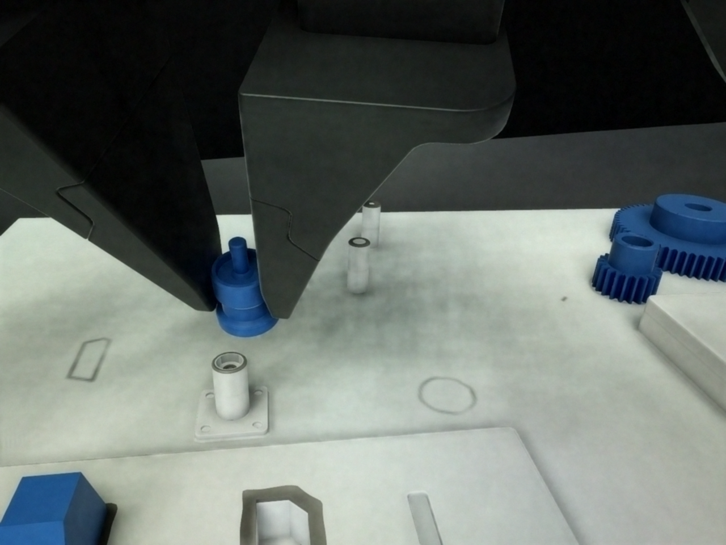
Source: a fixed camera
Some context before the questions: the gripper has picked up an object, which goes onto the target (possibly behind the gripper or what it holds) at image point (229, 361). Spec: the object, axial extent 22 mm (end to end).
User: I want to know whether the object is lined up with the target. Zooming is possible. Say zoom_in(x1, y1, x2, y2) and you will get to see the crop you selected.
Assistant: zoom_in(120, 150, 390, 420)
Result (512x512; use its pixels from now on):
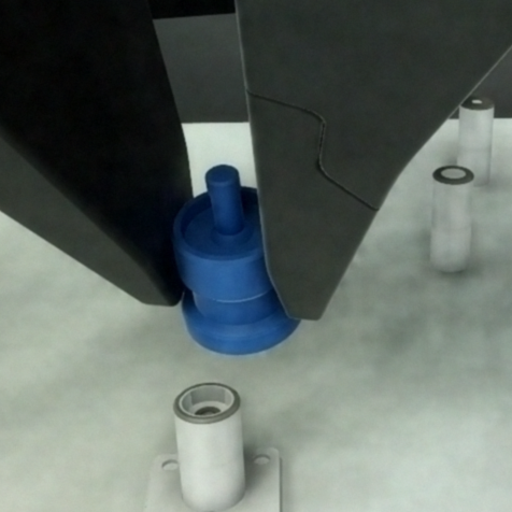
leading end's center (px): (245, 312)
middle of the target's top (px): (206, 400)
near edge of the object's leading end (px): (250, 357)
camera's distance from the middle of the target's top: 14.2 cm
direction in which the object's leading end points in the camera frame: [-0.02, 0.73, 0.68]
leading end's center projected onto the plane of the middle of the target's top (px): (250, 401)
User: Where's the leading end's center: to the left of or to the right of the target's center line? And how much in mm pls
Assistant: right, 5.4 mm
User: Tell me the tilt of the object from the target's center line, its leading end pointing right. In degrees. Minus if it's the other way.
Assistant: 5
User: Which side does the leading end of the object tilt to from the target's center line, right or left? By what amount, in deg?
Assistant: right, 5 degrees
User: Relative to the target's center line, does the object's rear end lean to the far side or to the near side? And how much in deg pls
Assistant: near side, 15 degrees
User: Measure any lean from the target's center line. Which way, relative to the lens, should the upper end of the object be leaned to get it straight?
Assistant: Away from the lens
